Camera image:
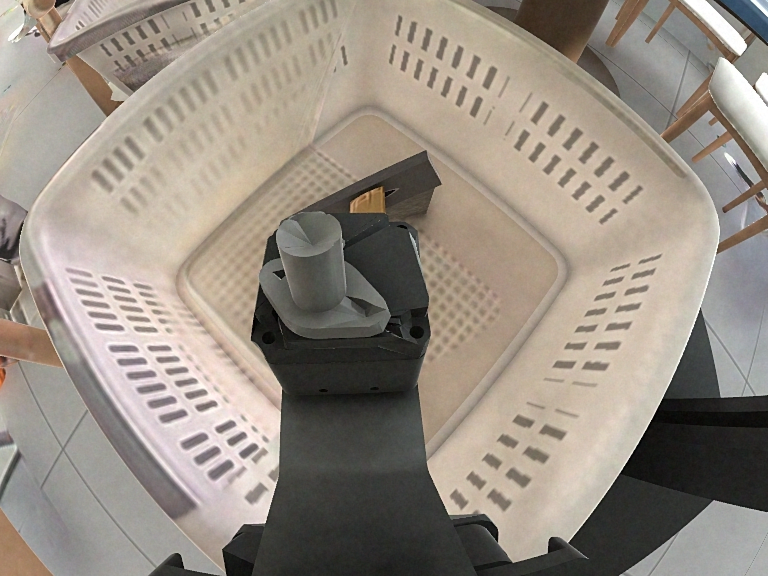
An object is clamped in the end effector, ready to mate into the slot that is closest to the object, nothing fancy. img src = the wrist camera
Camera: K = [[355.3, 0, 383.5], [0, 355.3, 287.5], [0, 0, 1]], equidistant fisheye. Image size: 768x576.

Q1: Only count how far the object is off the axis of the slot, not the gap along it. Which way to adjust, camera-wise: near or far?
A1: Far.
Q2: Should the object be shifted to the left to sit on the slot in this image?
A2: No
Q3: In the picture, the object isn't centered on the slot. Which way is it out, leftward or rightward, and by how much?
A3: Leftward, 9 mm
